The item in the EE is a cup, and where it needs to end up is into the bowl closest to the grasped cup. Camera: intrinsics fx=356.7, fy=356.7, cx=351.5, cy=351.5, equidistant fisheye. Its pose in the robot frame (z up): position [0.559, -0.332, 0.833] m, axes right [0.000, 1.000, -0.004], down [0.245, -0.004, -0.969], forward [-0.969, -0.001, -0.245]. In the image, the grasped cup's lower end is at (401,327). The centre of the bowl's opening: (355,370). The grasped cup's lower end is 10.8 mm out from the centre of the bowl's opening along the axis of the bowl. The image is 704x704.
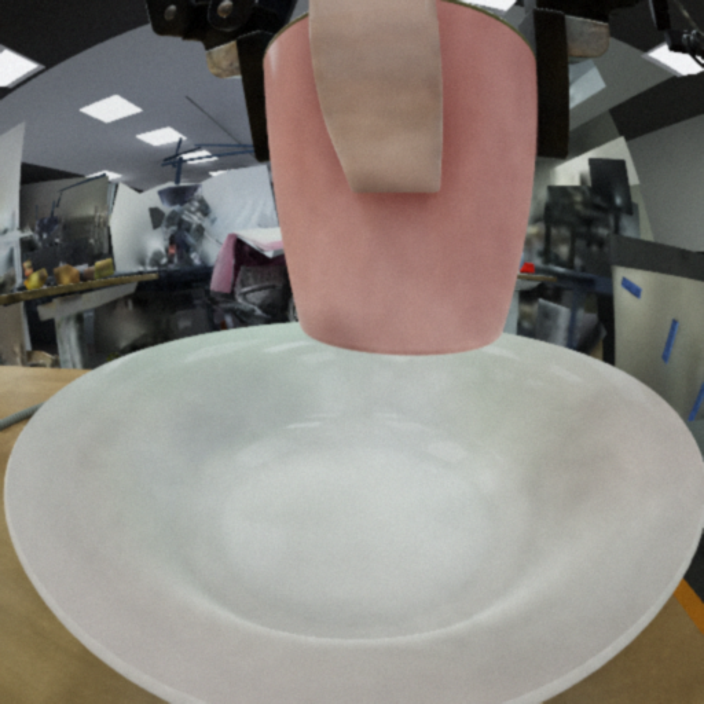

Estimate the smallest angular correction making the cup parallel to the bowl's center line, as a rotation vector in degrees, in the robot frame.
[0, -3, 0]

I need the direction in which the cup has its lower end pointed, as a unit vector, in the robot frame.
[-0.05, 0.00, -1.00]

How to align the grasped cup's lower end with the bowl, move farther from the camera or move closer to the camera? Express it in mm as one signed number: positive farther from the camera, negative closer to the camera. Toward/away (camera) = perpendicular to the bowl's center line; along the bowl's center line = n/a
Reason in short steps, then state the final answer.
Lower end at (401,327), bowl at (355,370)
Gap along the axis ≈ 10.8 mm
Pushed straight in, it lands at (400,369)
Its miss has a component of 1.7 px farther from the camera
Scale that way ≈ 1.16 px/mm
Offset = 1.7 / 1.16 = 1.5 mm
=> -1.5

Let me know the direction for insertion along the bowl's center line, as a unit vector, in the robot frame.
[0.00, 0.00, -1.00]

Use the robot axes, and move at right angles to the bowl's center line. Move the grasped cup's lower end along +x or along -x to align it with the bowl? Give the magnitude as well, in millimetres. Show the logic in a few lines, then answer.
Move right ≈ -11.3 mm, along [0.08, 1.00, 0.00]
Move farther from the camera ≈ -1.5 mm, along [-1.00, 0.08, 0.00]
x: -11.3 × 0.08 + -1.5 × -1.0 = 0.6 mm
=> 0.6 mm +x

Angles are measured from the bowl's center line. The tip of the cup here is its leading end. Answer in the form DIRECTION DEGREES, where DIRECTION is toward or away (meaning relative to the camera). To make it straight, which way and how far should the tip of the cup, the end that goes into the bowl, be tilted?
toward 3

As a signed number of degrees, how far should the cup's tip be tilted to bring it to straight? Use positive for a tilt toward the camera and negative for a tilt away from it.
+3°
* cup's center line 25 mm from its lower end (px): (403,225)
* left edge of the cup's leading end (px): (302,326)
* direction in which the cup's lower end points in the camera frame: [0.01, 0.95, 0.30]
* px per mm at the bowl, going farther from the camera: 1.2
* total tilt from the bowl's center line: 3°
